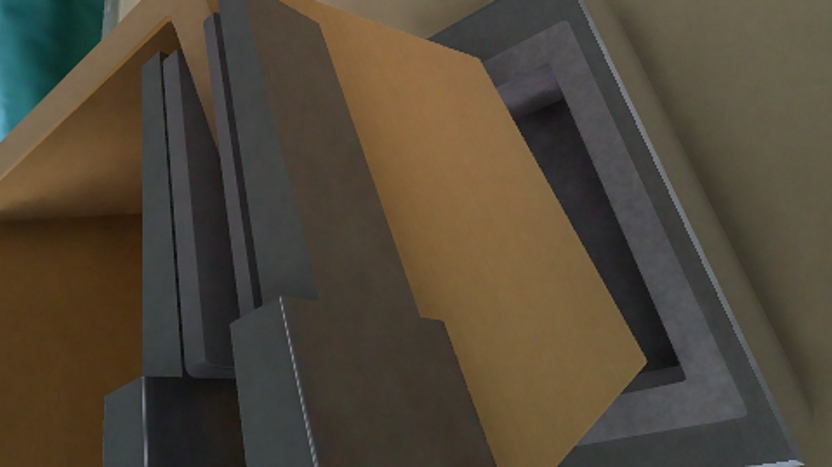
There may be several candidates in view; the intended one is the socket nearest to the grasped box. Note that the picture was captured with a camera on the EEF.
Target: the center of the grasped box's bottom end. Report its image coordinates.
(424, 262)
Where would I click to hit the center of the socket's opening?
(469, 255)
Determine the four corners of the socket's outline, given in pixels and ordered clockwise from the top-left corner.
(323, 172), (549, 61), (687, 380), (392, 441)
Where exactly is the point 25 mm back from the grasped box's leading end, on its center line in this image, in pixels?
(374, 274)
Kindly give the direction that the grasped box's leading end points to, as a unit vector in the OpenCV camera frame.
[0.59, 0.10, 0.80]
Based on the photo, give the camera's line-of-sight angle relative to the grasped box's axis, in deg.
29°
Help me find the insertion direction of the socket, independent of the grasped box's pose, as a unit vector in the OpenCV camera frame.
[0.61, 0.18, 0.77]
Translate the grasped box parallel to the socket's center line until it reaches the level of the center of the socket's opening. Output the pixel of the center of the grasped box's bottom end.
(456, 260)
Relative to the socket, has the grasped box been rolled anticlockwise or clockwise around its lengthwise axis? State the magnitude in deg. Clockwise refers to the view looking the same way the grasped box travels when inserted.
Anticlockwise, 6°
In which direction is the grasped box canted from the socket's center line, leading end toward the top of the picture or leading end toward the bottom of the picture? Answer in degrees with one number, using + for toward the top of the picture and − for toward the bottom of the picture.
5
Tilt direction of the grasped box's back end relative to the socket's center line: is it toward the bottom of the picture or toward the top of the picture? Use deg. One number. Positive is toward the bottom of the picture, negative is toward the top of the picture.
5
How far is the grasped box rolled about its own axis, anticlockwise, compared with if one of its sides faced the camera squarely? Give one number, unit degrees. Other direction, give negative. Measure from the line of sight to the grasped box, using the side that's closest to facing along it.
12
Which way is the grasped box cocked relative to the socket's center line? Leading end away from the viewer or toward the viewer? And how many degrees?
Away, 1°
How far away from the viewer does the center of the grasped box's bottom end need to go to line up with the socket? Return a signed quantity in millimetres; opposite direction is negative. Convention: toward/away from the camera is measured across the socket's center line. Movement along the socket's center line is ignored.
-4.1
